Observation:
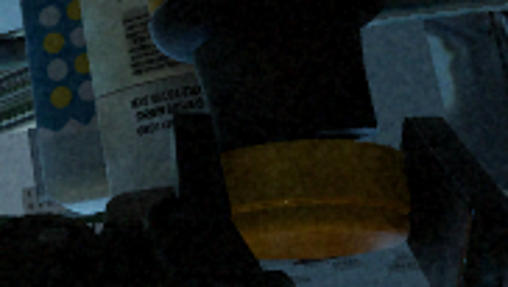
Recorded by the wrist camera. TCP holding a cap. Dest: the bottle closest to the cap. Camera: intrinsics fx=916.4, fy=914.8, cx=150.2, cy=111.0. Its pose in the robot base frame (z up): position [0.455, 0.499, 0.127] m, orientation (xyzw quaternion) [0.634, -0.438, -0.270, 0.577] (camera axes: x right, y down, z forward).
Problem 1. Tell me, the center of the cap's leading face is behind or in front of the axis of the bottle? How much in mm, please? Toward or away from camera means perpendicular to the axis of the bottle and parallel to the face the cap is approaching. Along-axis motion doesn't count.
Can't tell exactly from this view: somewhere between 10 mm in front and 8 mm behind. I'd look again from closer, or from another side.
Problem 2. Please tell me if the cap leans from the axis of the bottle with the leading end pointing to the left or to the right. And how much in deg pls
6° right
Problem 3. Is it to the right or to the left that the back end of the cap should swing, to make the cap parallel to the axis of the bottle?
Right
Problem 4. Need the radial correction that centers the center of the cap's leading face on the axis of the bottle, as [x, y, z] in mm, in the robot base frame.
[0.3, -0.2, 0.0]
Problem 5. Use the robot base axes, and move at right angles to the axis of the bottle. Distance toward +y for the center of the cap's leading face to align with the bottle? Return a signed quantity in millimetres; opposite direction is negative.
0
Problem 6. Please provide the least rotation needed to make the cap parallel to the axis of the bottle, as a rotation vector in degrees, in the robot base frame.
[10, -2, 0]
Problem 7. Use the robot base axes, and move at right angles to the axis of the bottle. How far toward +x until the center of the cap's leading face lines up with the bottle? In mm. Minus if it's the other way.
0
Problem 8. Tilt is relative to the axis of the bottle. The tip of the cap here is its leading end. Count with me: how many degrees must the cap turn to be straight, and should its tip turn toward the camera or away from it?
7 degrees, toward the camera.
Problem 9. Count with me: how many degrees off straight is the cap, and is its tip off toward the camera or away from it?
7 degrees, away from the camera.
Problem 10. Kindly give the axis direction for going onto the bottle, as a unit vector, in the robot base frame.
[0.00, 0.00, -1.00]
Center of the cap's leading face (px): [298, 167]
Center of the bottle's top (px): [296, 148]
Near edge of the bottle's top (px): [294, 137]
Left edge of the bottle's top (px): [215, 163]
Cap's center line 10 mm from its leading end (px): [302, 218]
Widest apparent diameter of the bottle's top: 167 px
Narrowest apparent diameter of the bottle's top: 20 px
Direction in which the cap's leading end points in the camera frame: [-0.03, -0.96, 0.29]
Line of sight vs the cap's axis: 77°
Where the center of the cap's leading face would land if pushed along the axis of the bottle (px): [294, 148]
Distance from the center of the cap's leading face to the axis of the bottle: 0 mm
